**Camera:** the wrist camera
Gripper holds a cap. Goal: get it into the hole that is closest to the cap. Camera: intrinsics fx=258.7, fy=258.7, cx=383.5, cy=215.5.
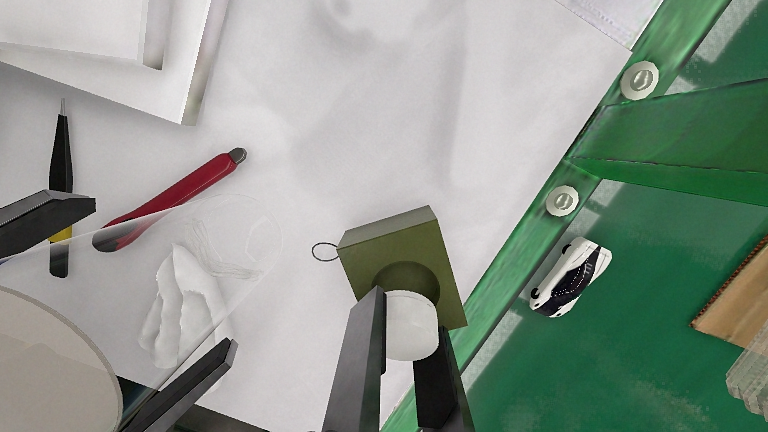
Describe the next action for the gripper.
Swing the cap's tail end 6° to the right and 18° nearer to the camera, pivoting on its leading end. Move the cap 0.0025 m to the right and 0.0060 m nearer to the camera. Then guide it straight in.
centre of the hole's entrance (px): (405, 292)
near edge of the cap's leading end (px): (399, 289)
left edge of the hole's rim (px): (370, 294)
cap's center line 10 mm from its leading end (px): (401, 328)
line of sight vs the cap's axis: 55°
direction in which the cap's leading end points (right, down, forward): [0.10, -0.57, 0.82]
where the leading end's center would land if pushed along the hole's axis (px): (401, 301)
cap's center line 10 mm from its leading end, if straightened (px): (403, 323)
